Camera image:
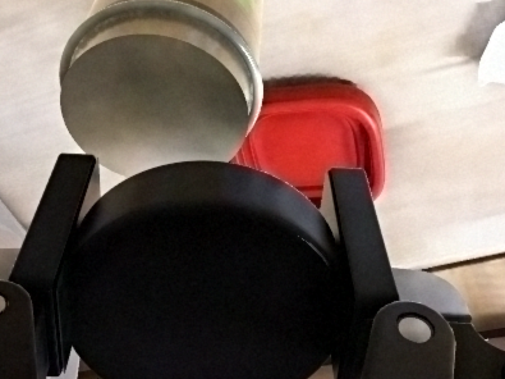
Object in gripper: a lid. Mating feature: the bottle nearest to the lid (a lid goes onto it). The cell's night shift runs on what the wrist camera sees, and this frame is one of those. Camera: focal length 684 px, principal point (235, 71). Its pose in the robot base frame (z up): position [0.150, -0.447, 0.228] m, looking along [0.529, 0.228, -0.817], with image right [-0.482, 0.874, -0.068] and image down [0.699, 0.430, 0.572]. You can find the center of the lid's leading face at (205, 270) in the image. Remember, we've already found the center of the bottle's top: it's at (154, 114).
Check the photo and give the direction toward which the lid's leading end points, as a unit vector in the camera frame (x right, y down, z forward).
[0.00, -0.45, 0.89]
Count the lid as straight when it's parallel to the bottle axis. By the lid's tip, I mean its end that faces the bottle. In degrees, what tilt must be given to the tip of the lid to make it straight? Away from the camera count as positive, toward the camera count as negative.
-8.6°
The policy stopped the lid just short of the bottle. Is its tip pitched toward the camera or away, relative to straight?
Its tip is pitched away from the camera.
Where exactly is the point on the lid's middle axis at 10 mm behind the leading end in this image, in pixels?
(203, 311)
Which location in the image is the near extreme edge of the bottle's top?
(166, 35)
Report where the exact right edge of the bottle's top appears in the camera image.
(247, 132)
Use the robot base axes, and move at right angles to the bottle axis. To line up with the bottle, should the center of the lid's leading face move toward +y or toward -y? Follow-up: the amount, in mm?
-y, 15.8 mm
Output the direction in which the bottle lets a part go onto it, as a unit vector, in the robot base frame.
[0.00, 0.00, -1.00]
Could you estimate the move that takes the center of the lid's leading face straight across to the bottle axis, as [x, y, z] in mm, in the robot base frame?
[5.5, -15.8, 0.0]
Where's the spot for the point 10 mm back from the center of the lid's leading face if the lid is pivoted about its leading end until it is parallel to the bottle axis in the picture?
(199, 316)
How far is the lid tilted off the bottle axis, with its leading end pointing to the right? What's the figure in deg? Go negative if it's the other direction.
-2.3
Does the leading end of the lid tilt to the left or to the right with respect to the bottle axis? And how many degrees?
left, 2.3°
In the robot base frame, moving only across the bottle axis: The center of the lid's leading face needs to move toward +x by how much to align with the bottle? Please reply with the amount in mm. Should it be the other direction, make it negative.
5.5
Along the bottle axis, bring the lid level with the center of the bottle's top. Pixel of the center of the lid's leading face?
(223, 126)
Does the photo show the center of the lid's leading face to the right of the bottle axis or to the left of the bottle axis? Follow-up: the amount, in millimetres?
right, 16.7 mm
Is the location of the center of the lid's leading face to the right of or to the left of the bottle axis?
right
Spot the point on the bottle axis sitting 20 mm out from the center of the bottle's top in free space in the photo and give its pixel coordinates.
(138, 173)
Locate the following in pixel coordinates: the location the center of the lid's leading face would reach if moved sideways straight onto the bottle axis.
(116, 255)
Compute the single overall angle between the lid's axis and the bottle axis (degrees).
8.9°
